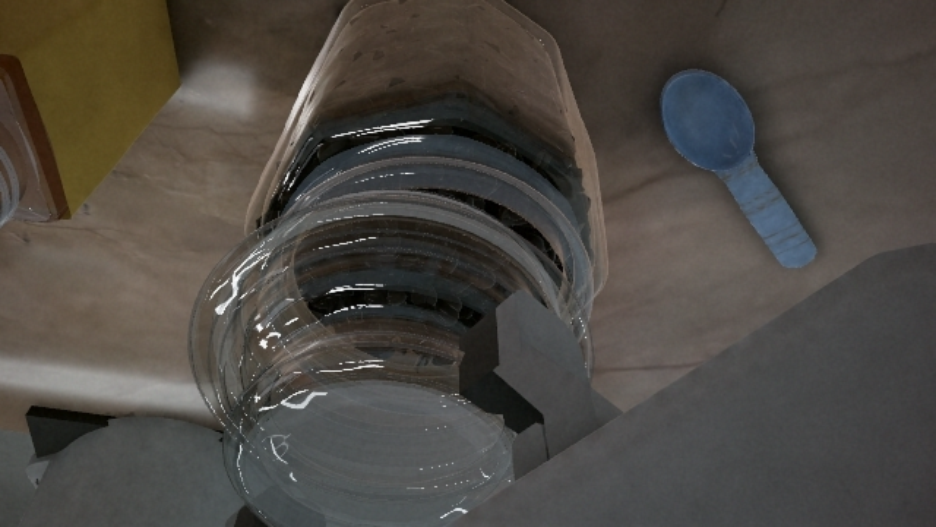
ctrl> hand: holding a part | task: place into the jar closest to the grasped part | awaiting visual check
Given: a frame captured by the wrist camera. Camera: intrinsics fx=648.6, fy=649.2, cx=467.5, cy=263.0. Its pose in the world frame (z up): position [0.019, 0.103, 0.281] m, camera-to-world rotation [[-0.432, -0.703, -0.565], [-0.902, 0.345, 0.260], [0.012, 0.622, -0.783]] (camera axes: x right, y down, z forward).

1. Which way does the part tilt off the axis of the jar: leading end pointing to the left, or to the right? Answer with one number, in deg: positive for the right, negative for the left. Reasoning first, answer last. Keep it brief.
Leading end at [399, 326]
30 mm back along its center line: [388, 414]
If it were straight, that would be at [390, 422]
The difference has a component of 1.8 px to the left
At about 4.59 px/mm, that's 1.8 / 4.59 = 0.4 mm
Its tail end leans asin(0.4 / 30) = 1° that way, so its leading end points to the right
=> 1
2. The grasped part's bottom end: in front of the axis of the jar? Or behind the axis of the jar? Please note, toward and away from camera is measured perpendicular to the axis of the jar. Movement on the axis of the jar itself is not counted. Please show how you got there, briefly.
Leading end at [399, 326], jar at [427, 314]
Gap along the axis ≈ 17.1 mm
Pushed straight in, it lands at [404, 283]
Its miss has a component of 28.5 px toward the viewer
Scale that way ≈ 2.65 px/mm
Offset = 28.5 / 2.65 = 10.8 mm
=> In front
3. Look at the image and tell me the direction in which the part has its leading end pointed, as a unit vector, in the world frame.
[-0.08, 0.03, -1.00]
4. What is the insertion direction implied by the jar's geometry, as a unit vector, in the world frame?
[0.00, 0.00, -1.00]
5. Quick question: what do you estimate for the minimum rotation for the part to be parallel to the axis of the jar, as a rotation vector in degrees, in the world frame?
[-2, -4, 0]
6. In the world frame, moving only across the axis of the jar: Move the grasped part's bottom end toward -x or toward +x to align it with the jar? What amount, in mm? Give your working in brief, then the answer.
Move to the right ≈ 7.3 mm, along [-0.52, -0.85, 0.00]
Move away from the viewer ≈ 10.7 mm, along [-0.85, 0.52, 0.00]
x: 7.3 × -0.52 + 10.7 × -0.85 = -12.9 mm
=> 12.9 mm -x
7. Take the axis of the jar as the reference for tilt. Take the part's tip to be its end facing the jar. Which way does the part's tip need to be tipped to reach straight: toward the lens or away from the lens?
Toward the lens, by 5°.
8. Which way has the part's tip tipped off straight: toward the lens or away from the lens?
Away from the lens, by 5°.
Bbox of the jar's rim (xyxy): [278, 188, 574, 408]
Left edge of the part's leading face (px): [239, 314]
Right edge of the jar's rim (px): [572, 324]
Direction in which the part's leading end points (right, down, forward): [-0.01, -0.56, 0.83]
